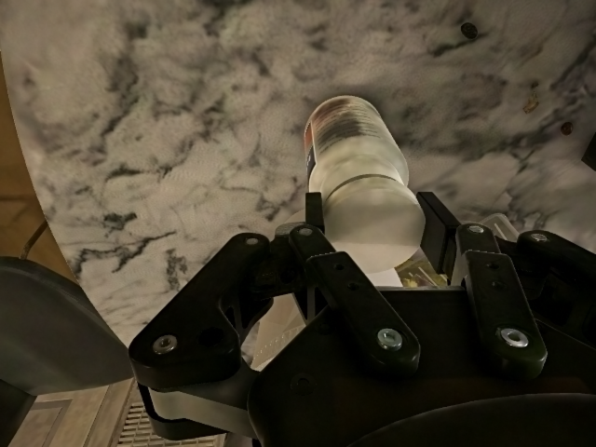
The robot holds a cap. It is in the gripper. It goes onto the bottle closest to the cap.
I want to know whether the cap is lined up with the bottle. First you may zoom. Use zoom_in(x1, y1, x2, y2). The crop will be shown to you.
zoom_in(260, 120, 450, 310)
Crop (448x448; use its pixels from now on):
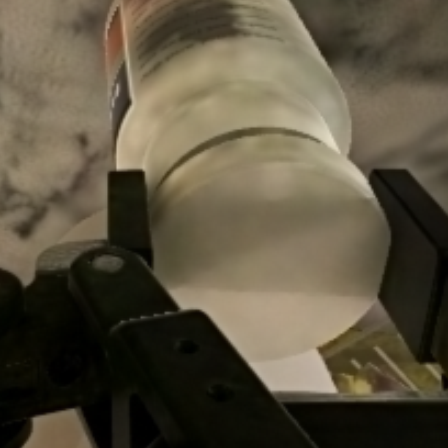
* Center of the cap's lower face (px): (256, 239)
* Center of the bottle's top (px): (251, 217)
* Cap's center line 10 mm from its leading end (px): (265, 270)
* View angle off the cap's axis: 36.6°
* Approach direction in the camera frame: [-0.01, -0.60, 0.80]
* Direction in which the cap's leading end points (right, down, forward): [-0.01, -0.58, 0.82]
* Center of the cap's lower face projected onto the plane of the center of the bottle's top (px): (253, 229)
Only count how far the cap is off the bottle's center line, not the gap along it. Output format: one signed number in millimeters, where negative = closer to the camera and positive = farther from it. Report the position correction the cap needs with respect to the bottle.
-3
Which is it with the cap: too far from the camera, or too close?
Too far from the camera, 3 mm.
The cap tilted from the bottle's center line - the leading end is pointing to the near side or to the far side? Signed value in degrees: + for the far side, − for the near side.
1.6
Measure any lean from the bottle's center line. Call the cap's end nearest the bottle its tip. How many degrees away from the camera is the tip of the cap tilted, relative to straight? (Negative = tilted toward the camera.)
1.6°
